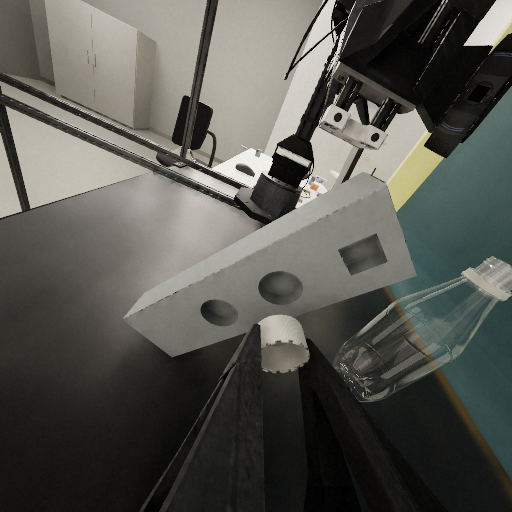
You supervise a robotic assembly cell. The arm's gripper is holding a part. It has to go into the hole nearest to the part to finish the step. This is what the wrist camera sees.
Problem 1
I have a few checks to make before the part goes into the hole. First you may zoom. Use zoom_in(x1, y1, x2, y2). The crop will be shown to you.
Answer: zoom_in(200, 250, 340, 390)
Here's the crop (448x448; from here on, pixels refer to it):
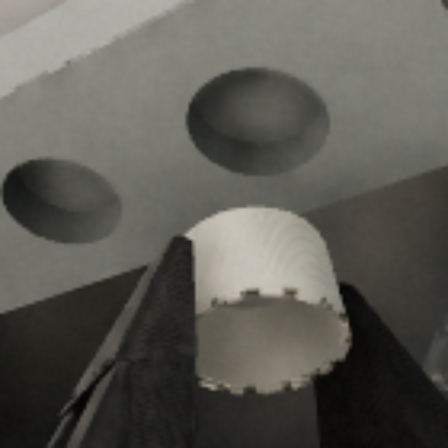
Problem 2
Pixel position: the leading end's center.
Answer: x=248, y=256
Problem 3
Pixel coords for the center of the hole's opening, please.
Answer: x=256, y=125
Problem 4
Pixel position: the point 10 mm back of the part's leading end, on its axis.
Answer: x=255, y=303
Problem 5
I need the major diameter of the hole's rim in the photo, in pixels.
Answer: 143 px
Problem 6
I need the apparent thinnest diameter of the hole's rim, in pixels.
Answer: 107 px
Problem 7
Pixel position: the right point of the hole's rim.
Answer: x=329, y=128
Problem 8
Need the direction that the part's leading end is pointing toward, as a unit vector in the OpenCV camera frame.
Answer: [-0.03, -0.53, 0.85]
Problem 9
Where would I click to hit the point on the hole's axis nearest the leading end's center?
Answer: x=254, y=218
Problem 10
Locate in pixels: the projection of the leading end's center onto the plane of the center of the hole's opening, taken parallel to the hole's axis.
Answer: x=251, y=161
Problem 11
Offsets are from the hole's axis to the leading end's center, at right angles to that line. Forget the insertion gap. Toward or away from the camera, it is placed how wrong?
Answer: Too far away from the camera
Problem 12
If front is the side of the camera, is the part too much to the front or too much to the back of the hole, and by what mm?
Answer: Too much to the back, 11 mm.
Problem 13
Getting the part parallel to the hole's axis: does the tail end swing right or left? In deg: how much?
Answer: left, 9°
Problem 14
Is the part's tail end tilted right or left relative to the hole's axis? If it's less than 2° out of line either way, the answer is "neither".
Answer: right
